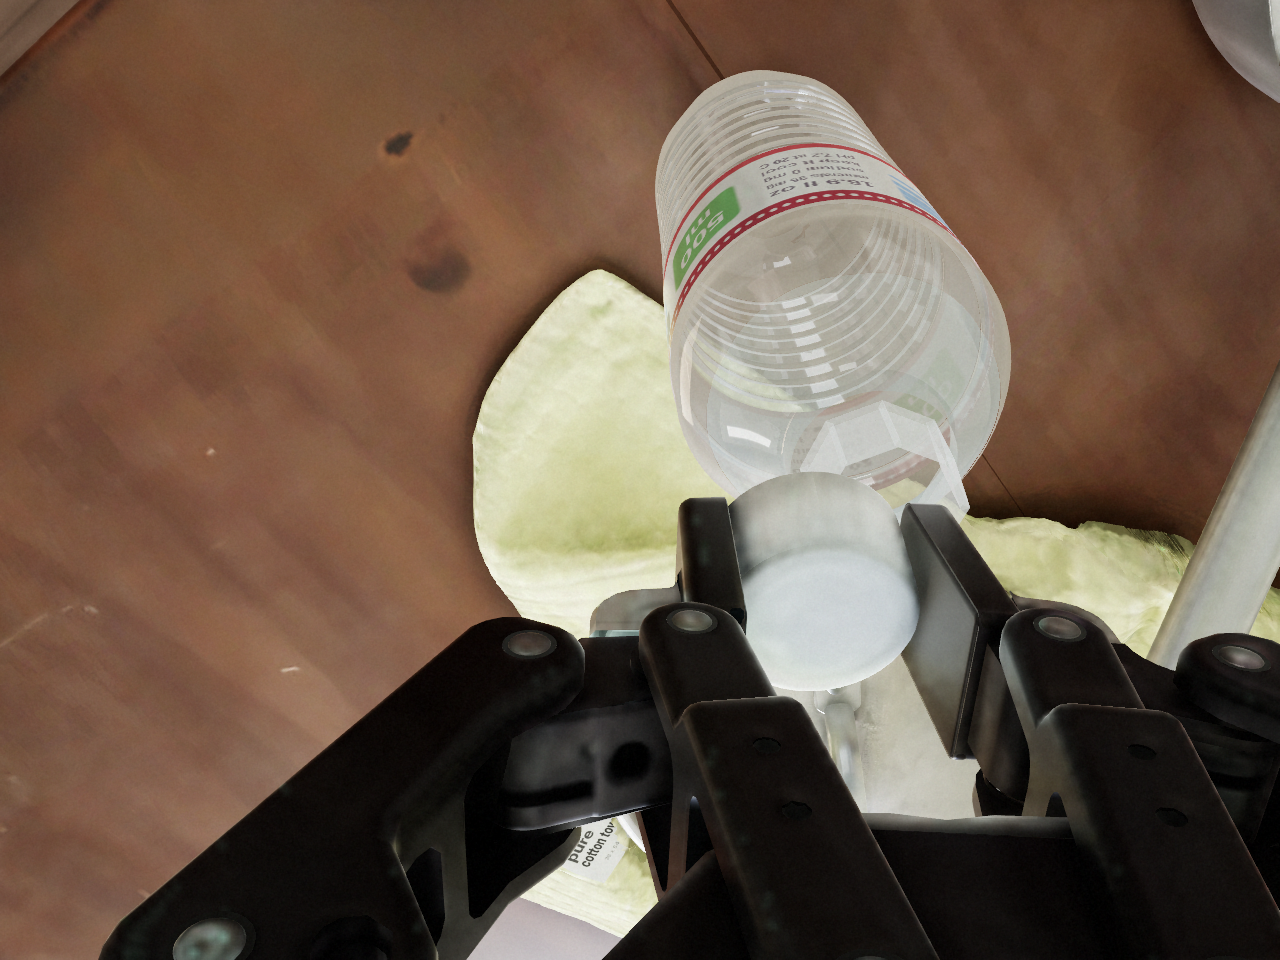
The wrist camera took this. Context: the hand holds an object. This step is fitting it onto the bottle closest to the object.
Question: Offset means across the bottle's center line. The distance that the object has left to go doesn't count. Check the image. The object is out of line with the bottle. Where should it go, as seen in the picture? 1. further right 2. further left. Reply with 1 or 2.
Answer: 1
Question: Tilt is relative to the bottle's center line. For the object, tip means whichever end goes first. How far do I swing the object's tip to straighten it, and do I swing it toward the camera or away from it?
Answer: 4°, away from the camera
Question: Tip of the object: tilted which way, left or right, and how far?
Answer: 2° to the right
